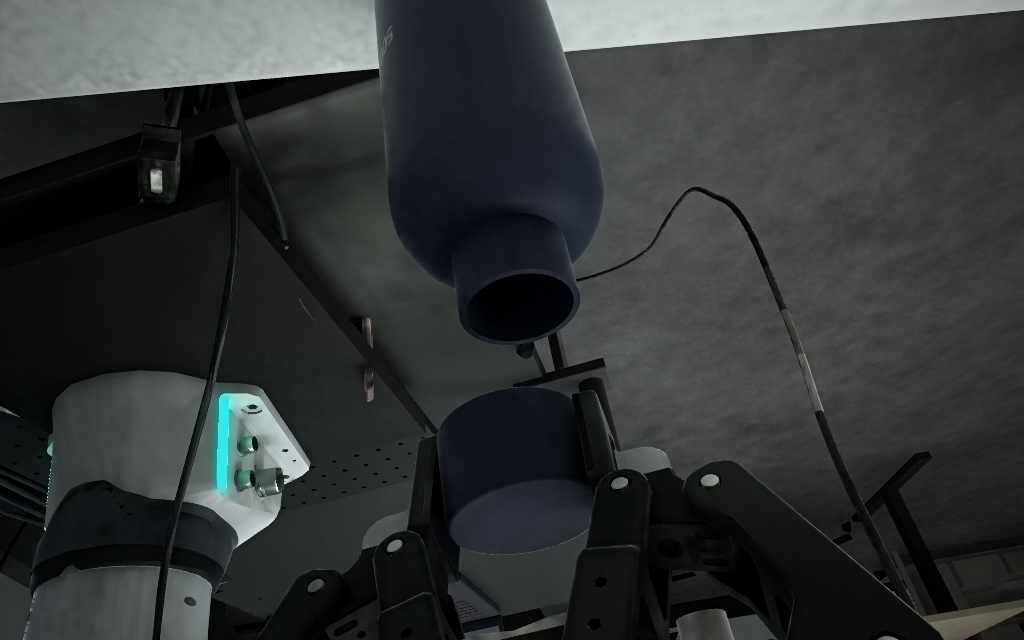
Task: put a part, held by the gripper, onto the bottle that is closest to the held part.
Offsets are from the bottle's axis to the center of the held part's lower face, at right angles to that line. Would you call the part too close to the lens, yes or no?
No
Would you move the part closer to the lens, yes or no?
Yes
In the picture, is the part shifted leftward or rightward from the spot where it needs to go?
It's shifted leftward.
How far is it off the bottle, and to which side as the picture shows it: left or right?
9.2 mm to the left
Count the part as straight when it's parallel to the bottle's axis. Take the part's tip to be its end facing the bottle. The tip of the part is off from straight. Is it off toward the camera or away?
away
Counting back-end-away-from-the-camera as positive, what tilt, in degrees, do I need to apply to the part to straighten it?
4 degrees
